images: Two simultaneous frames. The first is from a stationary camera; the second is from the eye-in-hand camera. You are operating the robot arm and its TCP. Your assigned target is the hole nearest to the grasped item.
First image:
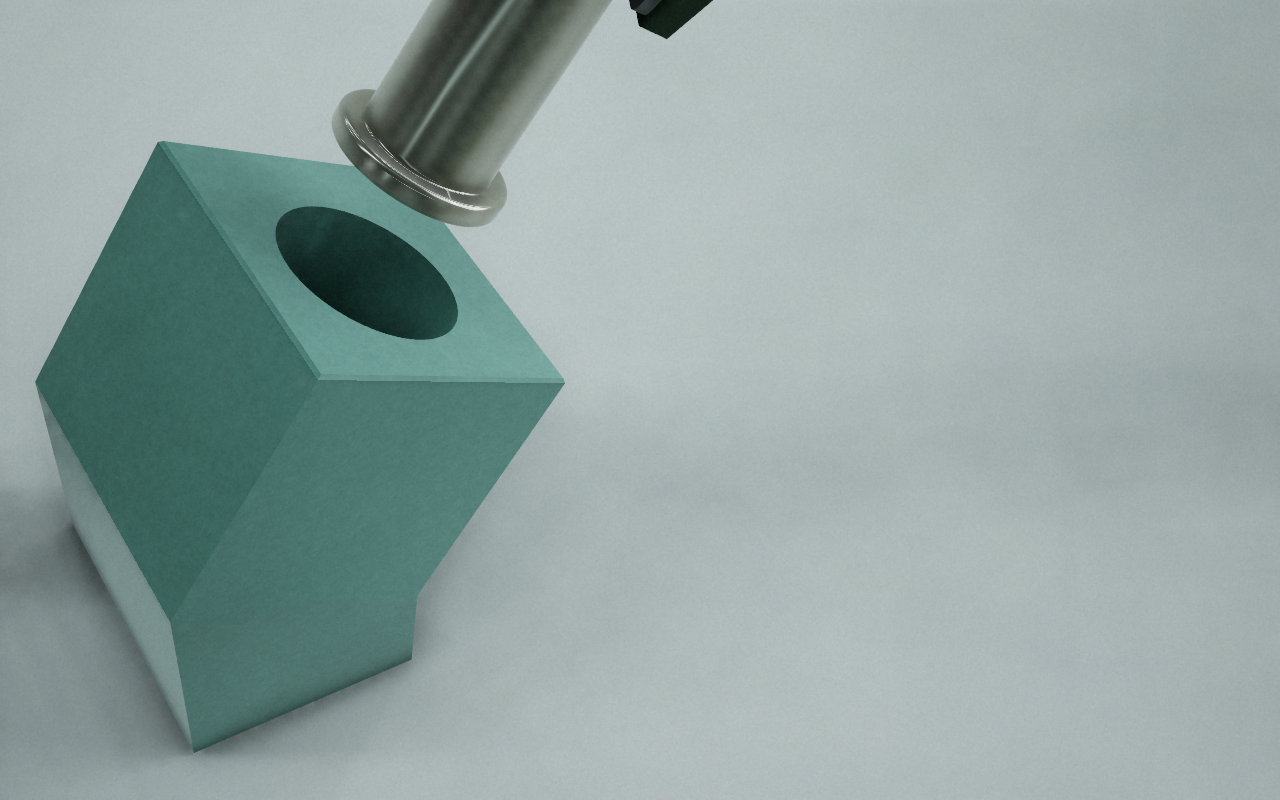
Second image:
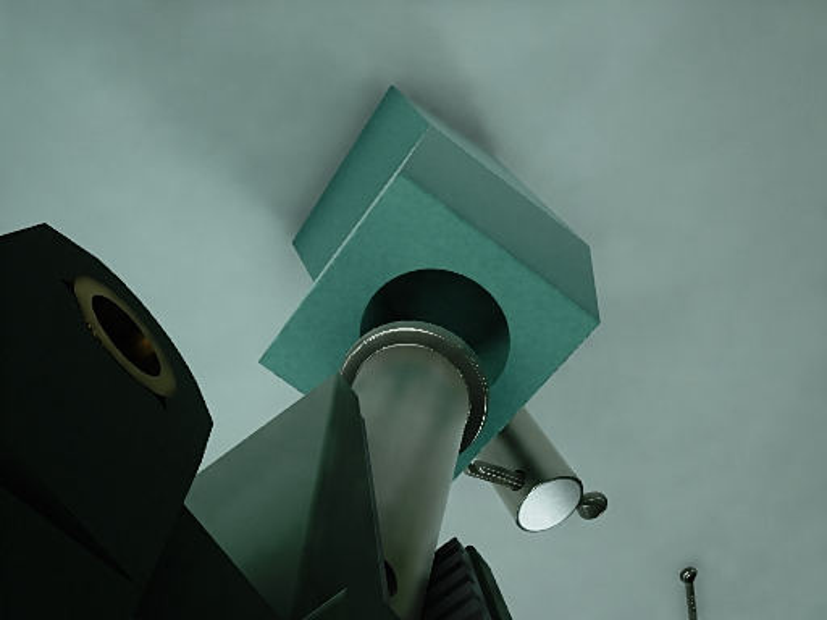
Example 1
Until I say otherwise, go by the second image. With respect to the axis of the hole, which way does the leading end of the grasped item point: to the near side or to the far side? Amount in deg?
1 degree to the far side
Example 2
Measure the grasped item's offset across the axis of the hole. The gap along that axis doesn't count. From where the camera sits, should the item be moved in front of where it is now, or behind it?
in front
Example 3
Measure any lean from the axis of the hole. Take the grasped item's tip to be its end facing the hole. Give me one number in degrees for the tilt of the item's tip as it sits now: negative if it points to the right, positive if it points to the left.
-2°
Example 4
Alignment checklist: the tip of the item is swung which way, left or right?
right
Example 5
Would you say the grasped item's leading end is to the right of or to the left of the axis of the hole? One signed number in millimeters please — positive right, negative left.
-0.9
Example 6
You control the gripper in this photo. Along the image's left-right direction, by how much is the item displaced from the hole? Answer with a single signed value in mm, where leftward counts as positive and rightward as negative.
+0.9 mm
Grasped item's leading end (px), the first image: (414,167)
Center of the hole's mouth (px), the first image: (368,271)
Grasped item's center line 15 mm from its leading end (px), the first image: (470,79)
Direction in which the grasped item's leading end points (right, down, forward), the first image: [-0.55, 0.72, 0.43]
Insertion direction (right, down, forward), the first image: [-0.53, 0.72, 0.45]
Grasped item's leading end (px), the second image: (414,390)
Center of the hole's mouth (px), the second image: (434,340)
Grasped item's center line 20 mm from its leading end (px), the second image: (392,447)
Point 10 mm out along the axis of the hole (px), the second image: (427,363)
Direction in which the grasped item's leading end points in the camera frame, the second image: [0.16, -0.35, 0.92]
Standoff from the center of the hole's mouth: 16.6 mm
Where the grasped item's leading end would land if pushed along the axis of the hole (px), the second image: (426,350)
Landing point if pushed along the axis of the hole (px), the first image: (359,259)
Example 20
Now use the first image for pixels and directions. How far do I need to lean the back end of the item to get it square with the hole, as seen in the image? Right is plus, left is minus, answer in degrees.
-2°
